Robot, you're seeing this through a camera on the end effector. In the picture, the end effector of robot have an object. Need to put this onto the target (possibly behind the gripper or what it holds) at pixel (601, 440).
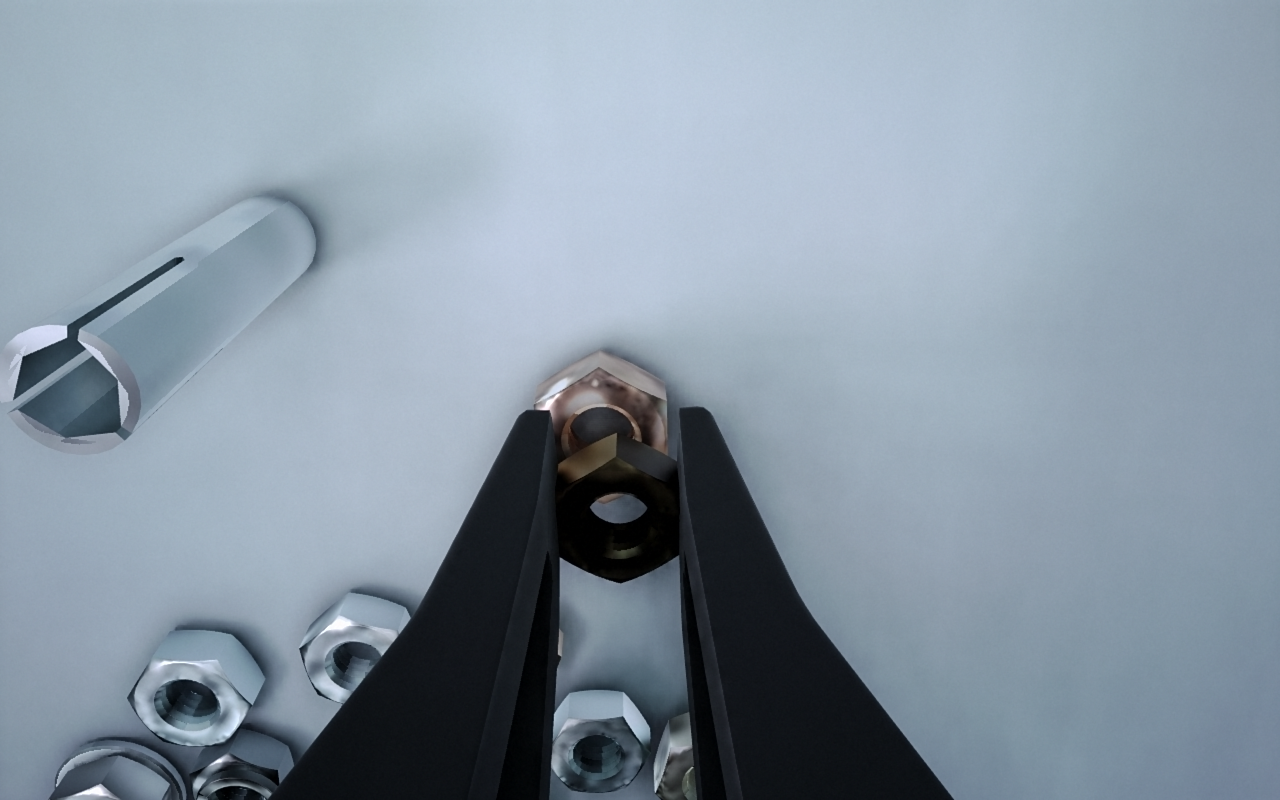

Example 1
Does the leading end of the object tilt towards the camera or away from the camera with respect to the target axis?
Towards
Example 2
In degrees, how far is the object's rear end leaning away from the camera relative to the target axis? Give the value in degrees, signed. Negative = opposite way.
3
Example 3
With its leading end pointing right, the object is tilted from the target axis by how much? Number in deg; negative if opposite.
1
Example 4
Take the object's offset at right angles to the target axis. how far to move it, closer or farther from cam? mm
closer, 5.6 mm
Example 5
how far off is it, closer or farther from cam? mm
farther, 5.6 mm
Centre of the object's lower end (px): [619, 493]
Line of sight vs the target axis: 25 degrees
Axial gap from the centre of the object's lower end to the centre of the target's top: 2.6 mm
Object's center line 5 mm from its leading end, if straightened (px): [619, 513]
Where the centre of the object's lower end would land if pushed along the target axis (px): [619, 482]
